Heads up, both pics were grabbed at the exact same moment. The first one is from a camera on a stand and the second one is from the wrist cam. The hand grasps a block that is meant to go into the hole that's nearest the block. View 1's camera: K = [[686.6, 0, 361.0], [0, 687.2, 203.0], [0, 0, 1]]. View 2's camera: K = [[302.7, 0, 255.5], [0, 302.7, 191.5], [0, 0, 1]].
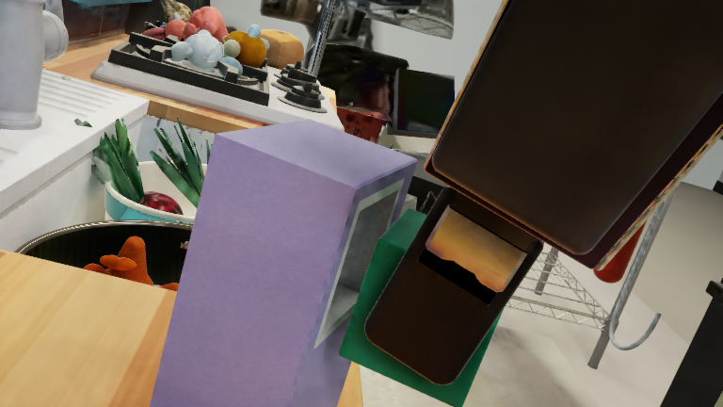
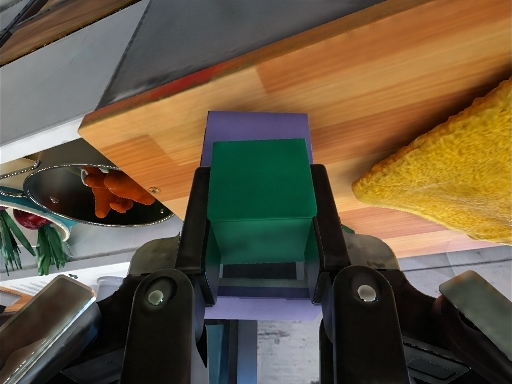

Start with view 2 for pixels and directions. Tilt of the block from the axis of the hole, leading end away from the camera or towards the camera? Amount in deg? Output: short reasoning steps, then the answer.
Leading end at (262, 225)
20 mm back along its center line: (261, 193)
If it were straight, that would be at (264, 195)
The difference has a component of 1.0 px away from the camera
At about 2.68 px/mm, that's 1.0 / 2.68 = 0.4 mm
Its rear end leans asin(0.4 / 20) = 1° that way, so its leading end points towards the camera
Final answer: Towards, 1°
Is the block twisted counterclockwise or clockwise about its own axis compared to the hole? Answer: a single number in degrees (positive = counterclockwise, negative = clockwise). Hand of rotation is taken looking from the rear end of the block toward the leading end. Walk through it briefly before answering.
Across its leading end, its midline runs from (222, 227) to (302, 224)
Matched to the hole, that would run from (222, 225) to (302, 225)
So it's rolled about 2° counterclockwise
Final answer: +2
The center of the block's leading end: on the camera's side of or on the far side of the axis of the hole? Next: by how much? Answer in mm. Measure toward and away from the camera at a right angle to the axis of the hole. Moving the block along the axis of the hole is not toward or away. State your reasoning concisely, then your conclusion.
View 2: leading end at (262, 225), hole at (261, 238)
View 1: leading end at (374, 277), hole at (362, 257)
Let g be the gap along the axis, d the offset away from view 2's camera, and s the offset to the right in view 2
s ≈ -0.1 mm
In view 2 it looks 4.8 mm out along the axis: 0.43 g + 0.9 d = 4.8
In view 1 it looks 4.3 mm out along the axis: 0.98 g + 0.06 d - 0.21 s = 4.3
Solving: g = 4.2 mm, d = 3.3 mm
Final answer: Far side, 3.3 mm
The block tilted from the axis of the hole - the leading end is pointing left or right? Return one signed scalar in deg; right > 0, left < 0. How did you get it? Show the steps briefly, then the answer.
Leading end at (262, 225)
20 mm back along its center line: (261, 193)
If it were straight, that would be at (264, 195)
The difference has a component of 3.8 px left
At about 3.23 px/mm, that's 3.8 / 3.23 = 1.2 mm
Its rear end leans asin(1.2 / 20) = 3° that way, so its leading end points right
Final answer: +3
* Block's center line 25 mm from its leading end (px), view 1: (474, 319)
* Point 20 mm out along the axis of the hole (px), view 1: (441, 290)
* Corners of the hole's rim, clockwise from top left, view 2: (223, 203), (299, 205), (304, 279), (217, 277)
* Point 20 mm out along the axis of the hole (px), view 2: (263, 211)
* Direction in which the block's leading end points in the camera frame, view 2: [0.03, 0.58, 0.81]
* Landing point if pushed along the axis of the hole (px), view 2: (261, 230)
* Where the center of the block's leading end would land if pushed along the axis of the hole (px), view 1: (358, 270)
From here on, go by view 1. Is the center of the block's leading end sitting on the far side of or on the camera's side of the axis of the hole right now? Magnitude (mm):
Far side, 1.1 mm
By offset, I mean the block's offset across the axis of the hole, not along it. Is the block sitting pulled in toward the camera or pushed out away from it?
Pushed out away from the camera, 1.1 mm.
